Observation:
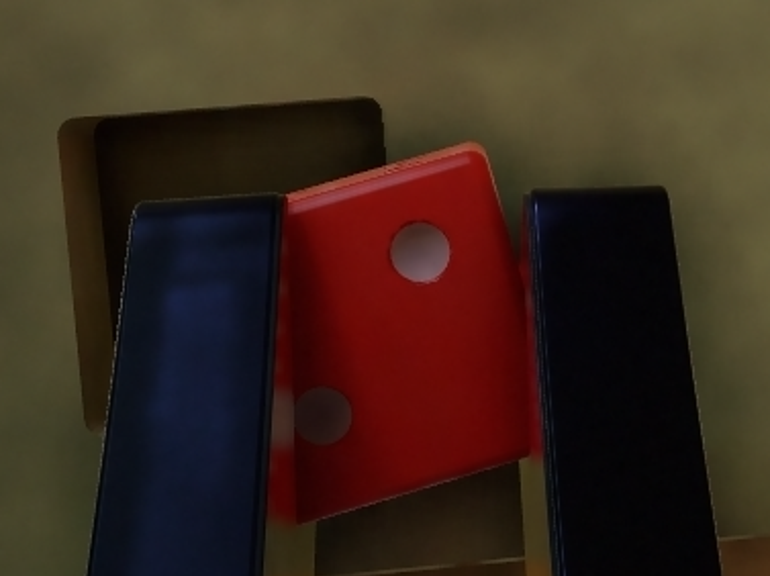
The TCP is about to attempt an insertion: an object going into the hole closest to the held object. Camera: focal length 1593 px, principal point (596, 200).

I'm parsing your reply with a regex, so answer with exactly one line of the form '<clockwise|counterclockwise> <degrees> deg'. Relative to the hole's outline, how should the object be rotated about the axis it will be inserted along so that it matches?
clockwise 12 deg
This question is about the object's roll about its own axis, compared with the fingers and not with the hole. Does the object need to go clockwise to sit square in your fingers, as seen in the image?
Yes
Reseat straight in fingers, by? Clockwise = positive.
+15°
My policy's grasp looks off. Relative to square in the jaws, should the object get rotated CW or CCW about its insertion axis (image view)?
CW
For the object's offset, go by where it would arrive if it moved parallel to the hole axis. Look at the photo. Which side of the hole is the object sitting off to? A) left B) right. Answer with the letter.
B
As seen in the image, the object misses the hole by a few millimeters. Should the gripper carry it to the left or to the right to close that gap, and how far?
To the left, 9.5 mm
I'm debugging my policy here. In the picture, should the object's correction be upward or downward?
Upward
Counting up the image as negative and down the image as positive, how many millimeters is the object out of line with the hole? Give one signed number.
+1.9 mm
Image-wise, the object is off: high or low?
Low
